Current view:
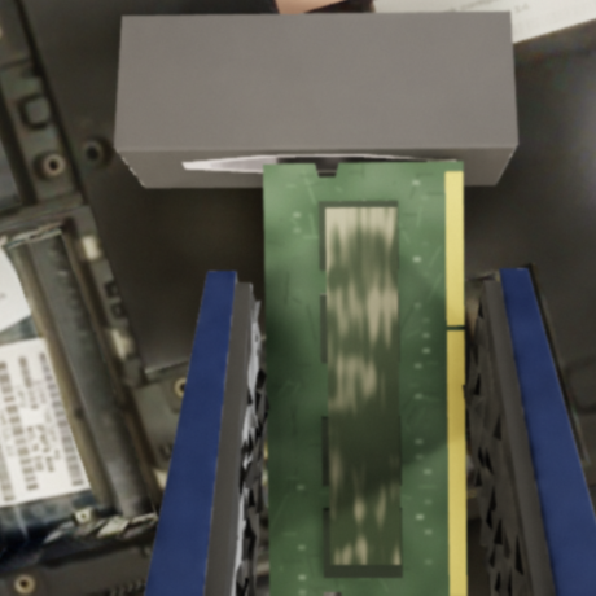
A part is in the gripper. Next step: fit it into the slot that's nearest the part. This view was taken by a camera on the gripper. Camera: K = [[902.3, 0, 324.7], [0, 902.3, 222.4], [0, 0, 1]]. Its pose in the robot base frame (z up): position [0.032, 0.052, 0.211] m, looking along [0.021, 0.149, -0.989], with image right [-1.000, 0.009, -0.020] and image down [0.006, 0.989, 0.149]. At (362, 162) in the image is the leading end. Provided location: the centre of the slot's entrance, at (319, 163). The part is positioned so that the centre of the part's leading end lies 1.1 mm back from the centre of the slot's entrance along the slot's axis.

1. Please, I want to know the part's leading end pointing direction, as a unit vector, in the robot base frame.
[0.01, -0.99, -0.12]
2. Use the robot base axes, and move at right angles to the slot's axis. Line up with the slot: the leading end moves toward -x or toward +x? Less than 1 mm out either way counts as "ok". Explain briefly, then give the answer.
Move to the right ≈ -6.5 mm, along [-1.00, 0.00, 0.00]
Move away from the viewer ≈ 3.5 mm, along [0.00, 0.39, -0.92]
x: -6.5 × -1.0 + 3.5 × 0.0 = 6.5 mm
Answer: +x
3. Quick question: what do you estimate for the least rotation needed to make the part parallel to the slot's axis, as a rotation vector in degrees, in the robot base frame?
[16, 0, 0]
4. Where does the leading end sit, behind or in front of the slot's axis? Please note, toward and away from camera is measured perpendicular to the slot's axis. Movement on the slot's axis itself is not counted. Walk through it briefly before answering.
Leading end at (362, 162), slot at (319, 163)
Gap along the axis ≈ 1.1 mm
Pushed straight in, it lands at (362, 155)
Its miss has a component of 7.6 px toward the viewer
Scale that way ≈ 2.16 px/mm
Offset = 7.6 / 2.16 = 3.5 mm
Answer: In front
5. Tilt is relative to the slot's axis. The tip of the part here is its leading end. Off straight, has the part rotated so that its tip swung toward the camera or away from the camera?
Toward the camera
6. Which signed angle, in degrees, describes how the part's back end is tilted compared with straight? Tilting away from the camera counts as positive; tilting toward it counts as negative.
+16°
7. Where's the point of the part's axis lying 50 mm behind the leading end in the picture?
(367, 503)
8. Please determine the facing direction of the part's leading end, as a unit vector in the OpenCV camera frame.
[-0.01, -1.00, -0.03]
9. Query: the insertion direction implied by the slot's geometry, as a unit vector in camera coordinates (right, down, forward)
[0.00, -0.97, 0.25]
